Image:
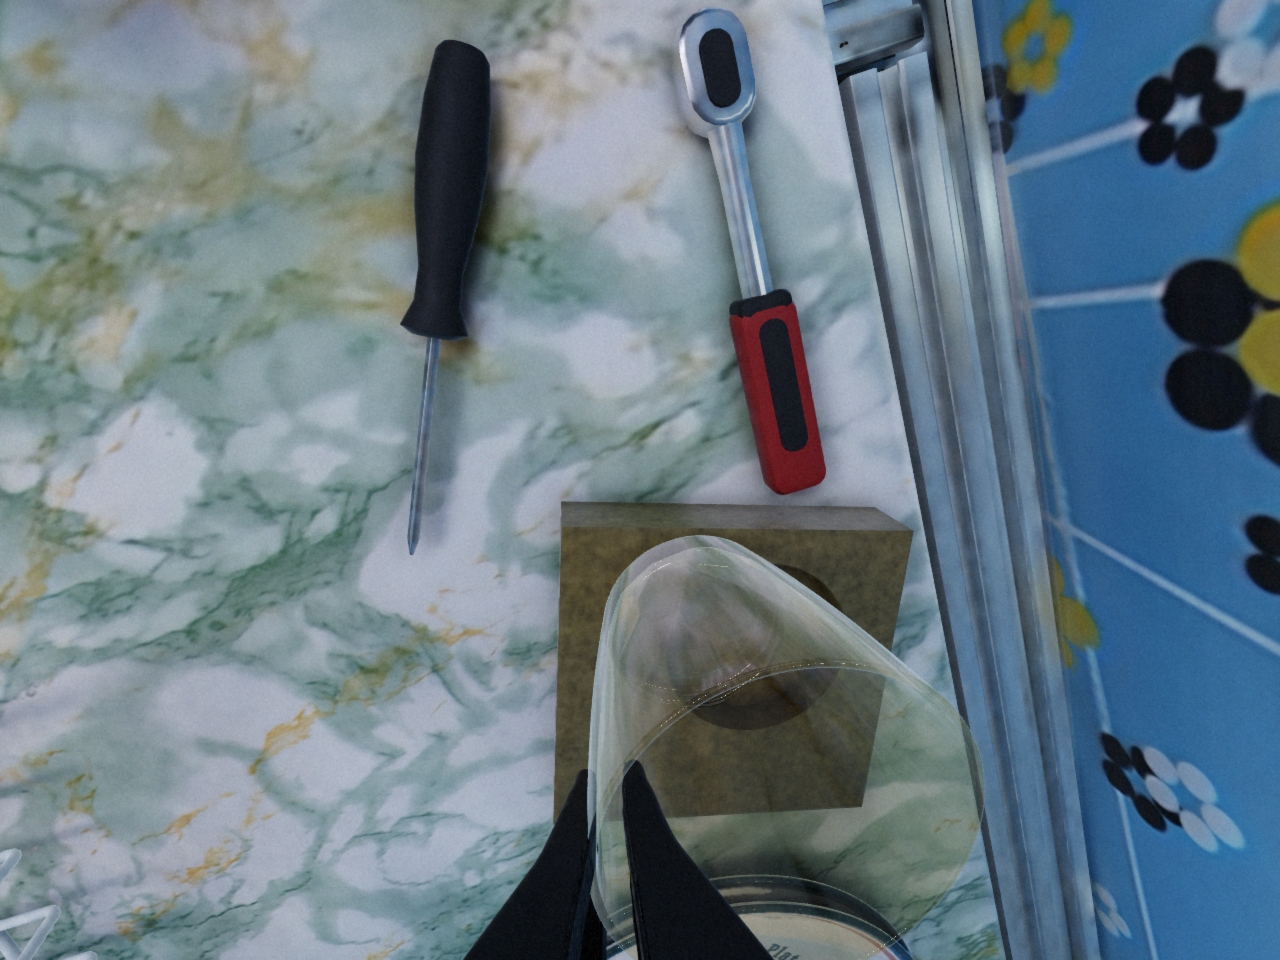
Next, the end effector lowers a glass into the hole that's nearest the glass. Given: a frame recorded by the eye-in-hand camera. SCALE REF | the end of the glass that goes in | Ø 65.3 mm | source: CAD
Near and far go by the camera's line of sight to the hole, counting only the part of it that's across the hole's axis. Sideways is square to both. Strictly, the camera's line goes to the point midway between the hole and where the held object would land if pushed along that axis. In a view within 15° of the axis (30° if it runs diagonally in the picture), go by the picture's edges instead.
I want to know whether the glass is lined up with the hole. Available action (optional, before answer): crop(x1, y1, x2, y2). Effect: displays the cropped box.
crop(350, 340, 970, 960)
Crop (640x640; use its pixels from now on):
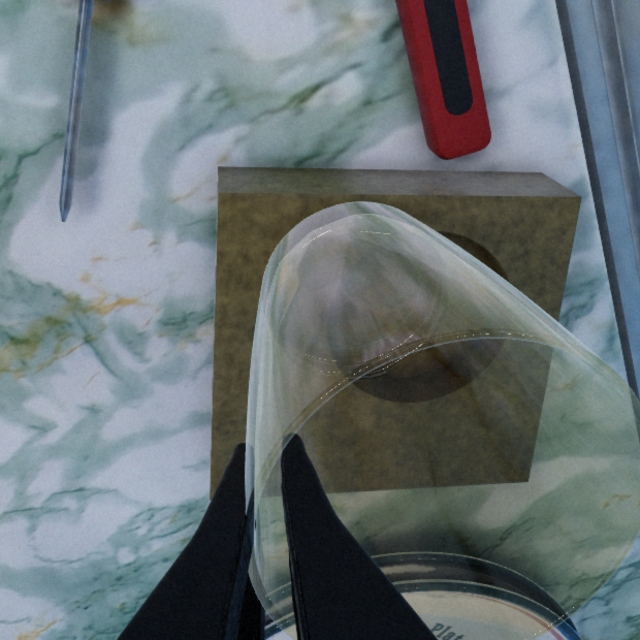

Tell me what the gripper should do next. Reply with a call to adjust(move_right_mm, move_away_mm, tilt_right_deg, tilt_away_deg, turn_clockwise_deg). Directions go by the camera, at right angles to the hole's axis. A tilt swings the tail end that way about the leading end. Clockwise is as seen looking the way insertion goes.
adjust(15.0, 24.9, 0, -1, 0)

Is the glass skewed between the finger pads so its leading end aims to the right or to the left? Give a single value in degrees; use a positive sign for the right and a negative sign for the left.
-4
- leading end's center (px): (352, 285)
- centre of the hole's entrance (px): (421, 320)
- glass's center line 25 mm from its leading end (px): (371, 327)
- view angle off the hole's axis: 36 degrees
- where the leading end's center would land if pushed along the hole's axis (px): (352, 284)
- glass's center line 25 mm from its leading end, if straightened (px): (371, 325)
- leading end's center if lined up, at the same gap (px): (422, 321)
